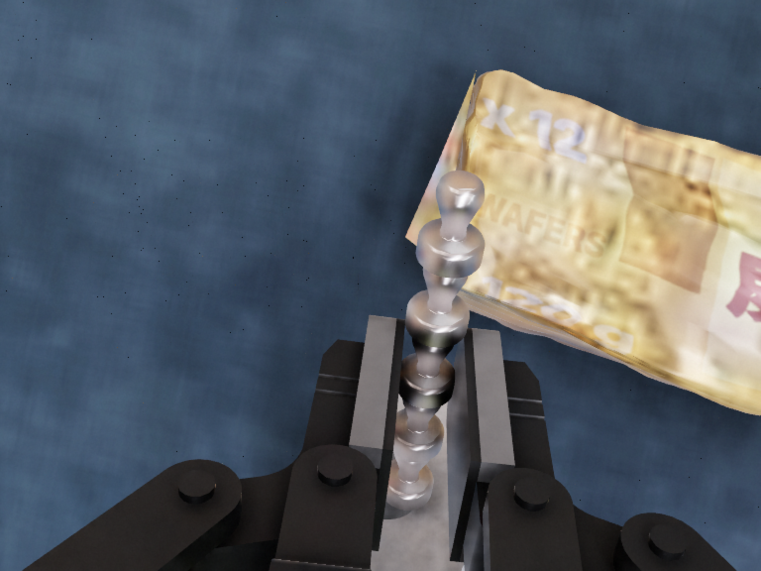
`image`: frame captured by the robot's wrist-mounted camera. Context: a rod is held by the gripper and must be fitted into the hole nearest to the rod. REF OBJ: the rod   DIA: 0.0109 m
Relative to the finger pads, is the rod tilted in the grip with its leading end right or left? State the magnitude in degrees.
0°
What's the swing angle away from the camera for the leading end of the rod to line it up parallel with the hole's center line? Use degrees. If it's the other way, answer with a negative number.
-8
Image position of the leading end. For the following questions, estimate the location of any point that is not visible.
[405, 490]
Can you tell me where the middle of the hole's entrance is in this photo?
[384, 493]
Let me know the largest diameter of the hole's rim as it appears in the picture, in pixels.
67
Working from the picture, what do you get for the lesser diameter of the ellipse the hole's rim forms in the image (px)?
49
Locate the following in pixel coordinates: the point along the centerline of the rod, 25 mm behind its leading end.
[419, 411]
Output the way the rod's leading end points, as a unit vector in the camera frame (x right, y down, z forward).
[-0.09, 0.75, 0.65]
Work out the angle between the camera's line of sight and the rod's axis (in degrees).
37
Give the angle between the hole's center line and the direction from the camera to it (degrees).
45
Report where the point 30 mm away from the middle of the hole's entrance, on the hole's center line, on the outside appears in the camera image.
[399, 382]
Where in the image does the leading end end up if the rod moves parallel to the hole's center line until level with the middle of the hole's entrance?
[404, 495]
